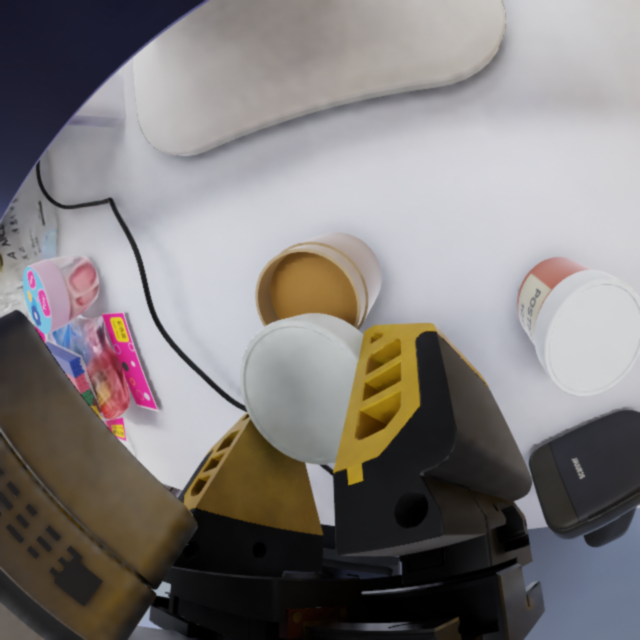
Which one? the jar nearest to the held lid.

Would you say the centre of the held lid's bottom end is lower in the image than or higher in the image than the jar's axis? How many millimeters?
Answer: lower, 22.5 mm
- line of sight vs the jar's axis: 28°
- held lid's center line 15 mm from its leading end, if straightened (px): (305, 406)
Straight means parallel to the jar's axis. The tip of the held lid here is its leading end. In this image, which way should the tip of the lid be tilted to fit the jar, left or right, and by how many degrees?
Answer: Left, 10 degrees
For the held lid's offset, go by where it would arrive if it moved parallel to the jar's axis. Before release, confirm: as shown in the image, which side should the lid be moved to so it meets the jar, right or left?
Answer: Left
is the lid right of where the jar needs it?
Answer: yes
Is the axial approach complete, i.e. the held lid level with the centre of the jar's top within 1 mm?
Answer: no
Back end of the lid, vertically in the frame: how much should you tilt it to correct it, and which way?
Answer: 11°, down
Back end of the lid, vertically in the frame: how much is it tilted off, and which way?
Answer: 11°, up
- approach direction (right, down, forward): [0.31, -0.35, 0.88]
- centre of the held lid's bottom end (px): (319, 384)
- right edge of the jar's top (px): (361, 310)
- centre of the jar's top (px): (304, 304)
